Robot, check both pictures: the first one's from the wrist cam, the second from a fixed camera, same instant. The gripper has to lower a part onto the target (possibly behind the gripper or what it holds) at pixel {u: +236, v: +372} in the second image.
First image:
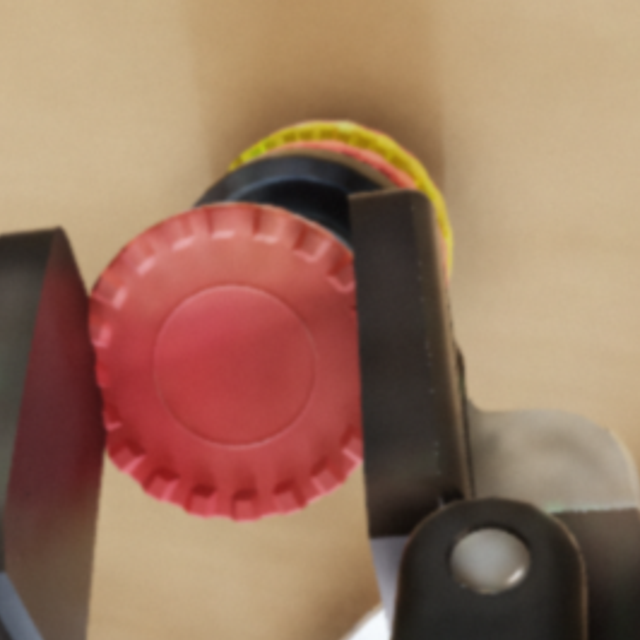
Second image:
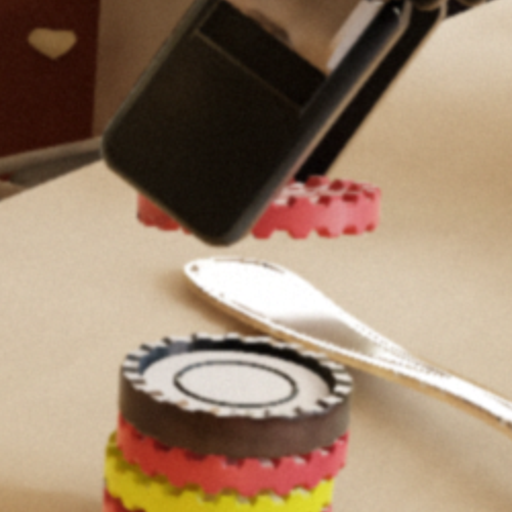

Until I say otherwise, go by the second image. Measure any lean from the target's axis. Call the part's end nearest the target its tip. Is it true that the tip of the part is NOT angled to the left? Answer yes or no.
yes
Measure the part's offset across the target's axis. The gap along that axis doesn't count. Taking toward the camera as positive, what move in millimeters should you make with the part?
-1.5 mm
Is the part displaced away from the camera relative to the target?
No
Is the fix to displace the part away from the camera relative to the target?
Yes
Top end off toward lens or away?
away
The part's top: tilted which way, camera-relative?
Away from the camera.
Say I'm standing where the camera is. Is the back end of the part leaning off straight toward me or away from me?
Away
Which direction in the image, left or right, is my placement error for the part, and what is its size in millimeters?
Right, 1.1 mm
